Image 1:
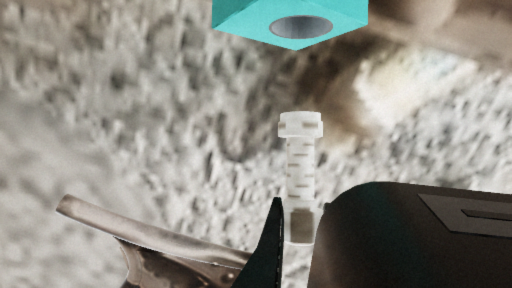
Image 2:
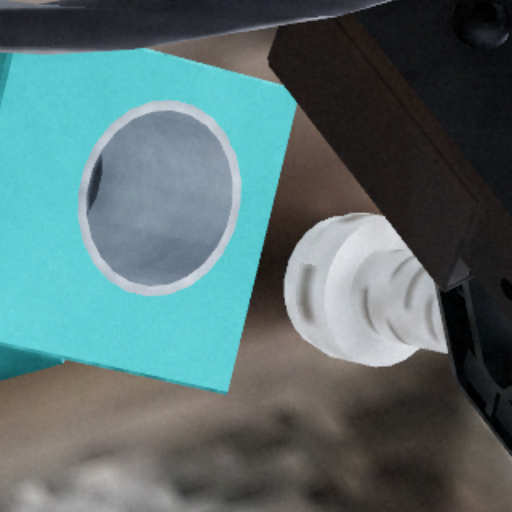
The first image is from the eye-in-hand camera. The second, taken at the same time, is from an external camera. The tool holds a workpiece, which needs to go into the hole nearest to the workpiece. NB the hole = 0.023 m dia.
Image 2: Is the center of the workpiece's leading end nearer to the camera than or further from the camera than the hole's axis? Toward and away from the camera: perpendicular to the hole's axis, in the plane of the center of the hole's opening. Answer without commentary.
Further
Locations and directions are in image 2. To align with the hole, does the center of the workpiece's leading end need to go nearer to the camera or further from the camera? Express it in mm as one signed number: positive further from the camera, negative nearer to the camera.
-5.7
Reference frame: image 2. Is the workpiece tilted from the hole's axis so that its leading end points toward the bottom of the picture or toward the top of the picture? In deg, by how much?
1° down
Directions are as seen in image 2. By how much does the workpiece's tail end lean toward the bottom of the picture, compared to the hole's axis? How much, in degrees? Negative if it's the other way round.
-1
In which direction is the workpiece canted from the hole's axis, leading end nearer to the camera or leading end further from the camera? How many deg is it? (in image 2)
0°
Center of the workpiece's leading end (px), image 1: (300, 113)
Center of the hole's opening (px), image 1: (300, 28)
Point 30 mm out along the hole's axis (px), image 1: (299, 102)
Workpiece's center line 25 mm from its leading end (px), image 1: (300, 172)
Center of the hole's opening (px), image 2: (160, 198)
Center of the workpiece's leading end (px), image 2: (336, 282)
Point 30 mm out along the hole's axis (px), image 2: (295, 228)
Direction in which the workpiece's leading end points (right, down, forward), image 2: [-0.55, -0.13, 0.82]
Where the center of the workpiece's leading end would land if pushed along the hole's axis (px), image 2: (185, 247)
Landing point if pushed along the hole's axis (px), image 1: (301, 35)
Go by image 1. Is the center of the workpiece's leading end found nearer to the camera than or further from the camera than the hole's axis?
Further
